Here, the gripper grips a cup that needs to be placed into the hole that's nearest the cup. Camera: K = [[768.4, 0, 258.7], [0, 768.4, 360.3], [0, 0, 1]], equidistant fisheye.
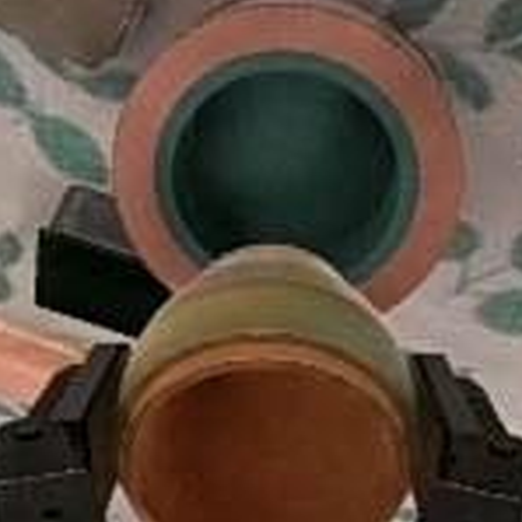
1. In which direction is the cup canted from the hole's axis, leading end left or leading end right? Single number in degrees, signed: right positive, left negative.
-5
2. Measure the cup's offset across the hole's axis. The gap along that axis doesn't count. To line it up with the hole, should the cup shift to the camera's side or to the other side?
the camera's side
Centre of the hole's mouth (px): (284, 182)
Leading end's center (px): (271, 321)
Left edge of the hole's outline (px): (173, 155)
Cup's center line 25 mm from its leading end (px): (268, 381)
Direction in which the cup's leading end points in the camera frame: [0.03, -0.54, 0.84]
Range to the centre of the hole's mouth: 19.5 cm
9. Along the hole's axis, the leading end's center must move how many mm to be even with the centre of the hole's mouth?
Can't tell exactly at this size: about 12 to 32 mm. A closer look would help.
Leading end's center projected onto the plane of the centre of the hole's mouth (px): (282, 271)
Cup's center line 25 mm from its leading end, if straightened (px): (257, 379)
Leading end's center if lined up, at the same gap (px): (272, 222)
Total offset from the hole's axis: 24.8 mm
